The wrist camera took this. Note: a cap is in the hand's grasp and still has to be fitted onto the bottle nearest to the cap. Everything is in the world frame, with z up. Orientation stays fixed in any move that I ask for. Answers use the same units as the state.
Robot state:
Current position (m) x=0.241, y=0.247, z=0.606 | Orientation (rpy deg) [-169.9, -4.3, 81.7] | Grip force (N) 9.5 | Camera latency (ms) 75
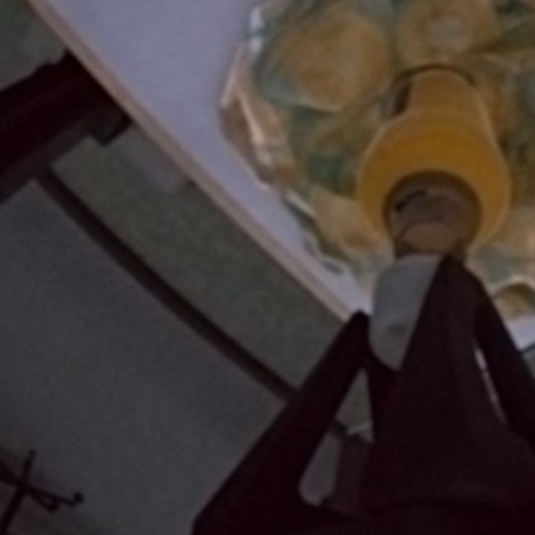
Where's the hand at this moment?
x=0.241, y=0.247, z=0.606
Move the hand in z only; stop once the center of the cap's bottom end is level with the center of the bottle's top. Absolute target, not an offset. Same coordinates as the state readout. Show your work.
Now at x=0.241, y=0.247, z=0.606
Move by x=0.000, y=0.000, z=-0.021
x: 0.241 + 0.000 = 0.241
y: 0.247 + 0.000 = 0.247
z: 0.606 - 0.021 = 0.585
Final answer: x=0.241, y=0.247, z=0.585
